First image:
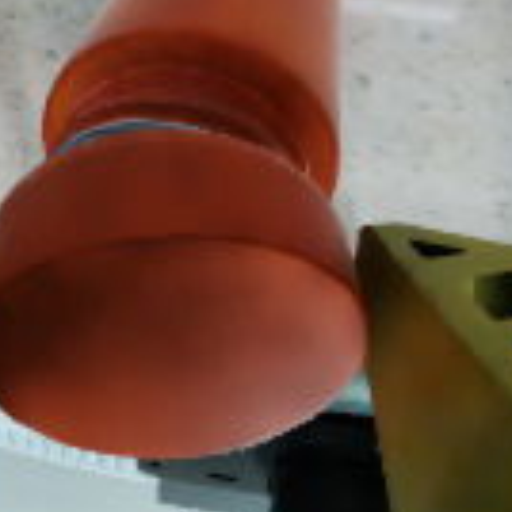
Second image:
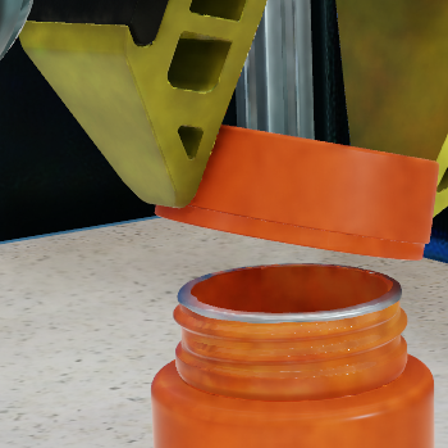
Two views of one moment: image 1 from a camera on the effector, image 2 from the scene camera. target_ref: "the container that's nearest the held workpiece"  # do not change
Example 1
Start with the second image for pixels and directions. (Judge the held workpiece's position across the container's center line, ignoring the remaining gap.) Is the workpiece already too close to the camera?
No
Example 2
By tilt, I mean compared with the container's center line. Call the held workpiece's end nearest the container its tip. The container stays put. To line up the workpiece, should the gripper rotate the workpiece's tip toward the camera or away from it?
Rotate the tip 9° away from the camera.
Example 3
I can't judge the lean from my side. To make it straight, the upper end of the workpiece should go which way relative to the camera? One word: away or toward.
toward
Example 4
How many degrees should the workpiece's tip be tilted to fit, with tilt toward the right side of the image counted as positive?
11°
